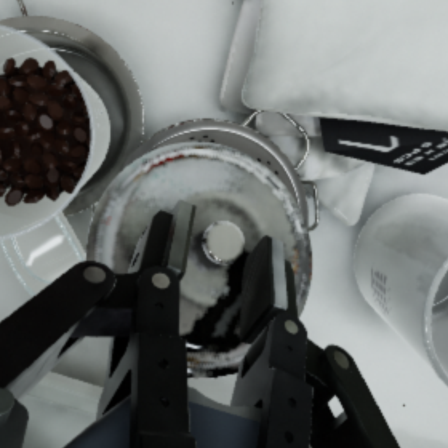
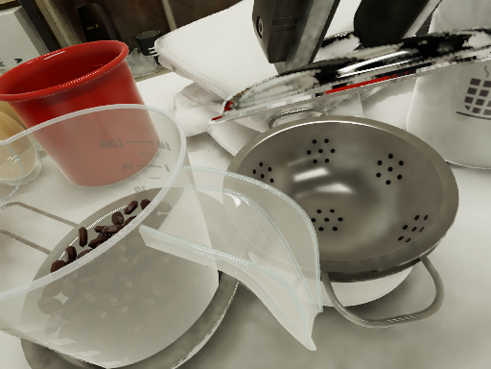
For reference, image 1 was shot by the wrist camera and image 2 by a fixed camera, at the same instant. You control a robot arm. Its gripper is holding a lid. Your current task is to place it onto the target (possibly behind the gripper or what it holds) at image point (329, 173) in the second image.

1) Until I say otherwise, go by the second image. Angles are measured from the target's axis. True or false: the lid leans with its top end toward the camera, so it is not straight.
False

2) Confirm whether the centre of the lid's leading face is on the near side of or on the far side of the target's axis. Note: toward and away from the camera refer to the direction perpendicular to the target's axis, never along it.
Near side

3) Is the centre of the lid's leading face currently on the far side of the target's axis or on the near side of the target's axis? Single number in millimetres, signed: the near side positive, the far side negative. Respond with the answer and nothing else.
3.1

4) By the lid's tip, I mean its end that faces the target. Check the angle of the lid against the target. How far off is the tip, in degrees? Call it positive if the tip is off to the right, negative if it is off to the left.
+12.0°

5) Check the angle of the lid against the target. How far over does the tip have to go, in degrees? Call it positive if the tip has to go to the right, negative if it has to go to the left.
-12.0°
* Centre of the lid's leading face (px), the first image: (209, 250)
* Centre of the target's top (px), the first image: (210, 220)
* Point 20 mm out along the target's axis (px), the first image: (211, 229)
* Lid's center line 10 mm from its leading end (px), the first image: (218, 245)
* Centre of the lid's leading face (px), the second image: (343, 93)
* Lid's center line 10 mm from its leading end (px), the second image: (339, 64)
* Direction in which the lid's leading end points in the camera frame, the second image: [0.22, 0.95, 0.21]
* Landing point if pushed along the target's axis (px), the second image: (337, 178)
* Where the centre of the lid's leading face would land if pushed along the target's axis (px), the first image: (208, 230)

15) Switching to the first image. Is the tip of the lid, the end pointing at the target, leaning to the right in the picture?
No

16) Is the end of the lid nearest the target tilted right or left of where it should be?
left
